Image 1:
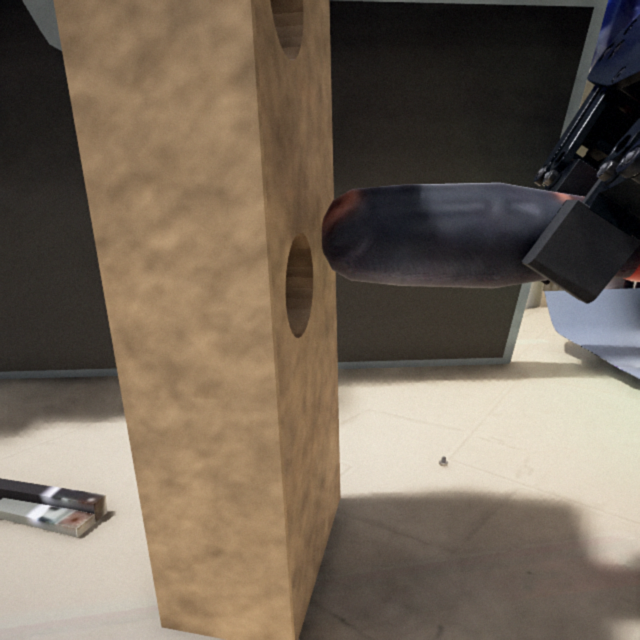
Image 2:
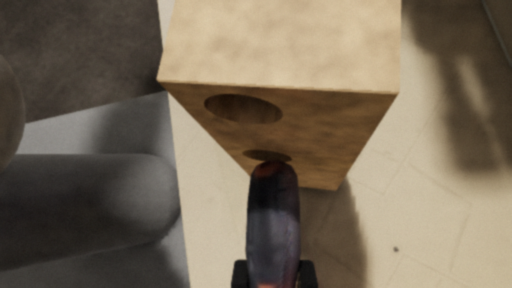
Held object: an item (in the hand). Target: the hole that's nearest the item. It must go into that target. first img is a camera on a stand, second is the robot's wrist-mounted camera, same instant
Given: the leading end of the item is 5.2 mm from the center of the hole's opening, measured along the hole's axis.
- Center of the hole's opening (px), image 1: [300, 285]
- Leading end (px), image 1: [322, 235]
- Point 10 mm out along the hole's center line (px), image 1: [335, 286]
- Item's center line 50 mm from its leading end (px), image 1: [504, 236]
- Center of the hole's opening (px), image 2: [266, 156]
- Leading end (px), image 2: [273, 161]
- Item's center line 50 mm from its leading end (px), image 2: [274, 257]
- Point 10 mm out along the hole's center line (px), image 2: [264, 172]
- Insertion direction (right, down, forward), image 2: [0.13, -0.96, 0.26]
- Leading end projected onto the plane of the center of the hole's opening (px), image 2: [274, 151]
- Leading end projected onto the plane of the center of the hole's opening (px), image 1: [304, 235]
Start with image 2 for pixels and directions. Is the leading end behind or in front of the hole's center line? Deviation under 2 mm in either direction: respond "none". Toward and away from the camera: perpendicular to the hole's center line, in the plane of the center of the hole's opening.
In front
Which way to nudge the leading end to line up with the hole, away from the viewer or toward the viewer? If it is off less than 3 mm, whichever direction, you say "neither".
Away
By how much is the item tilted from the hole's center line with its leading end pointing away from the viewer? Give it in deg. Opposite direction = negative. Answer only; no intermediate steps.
-0.1
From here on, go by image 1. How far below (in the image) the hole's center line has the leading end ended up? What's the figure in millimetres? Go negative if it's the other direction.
-14
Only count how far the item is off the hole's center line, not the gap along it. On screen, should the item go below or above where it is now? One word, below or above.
below
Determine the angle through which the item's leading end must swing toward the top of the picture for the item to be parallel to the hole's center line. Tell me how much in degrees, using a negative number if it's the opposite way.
0.5
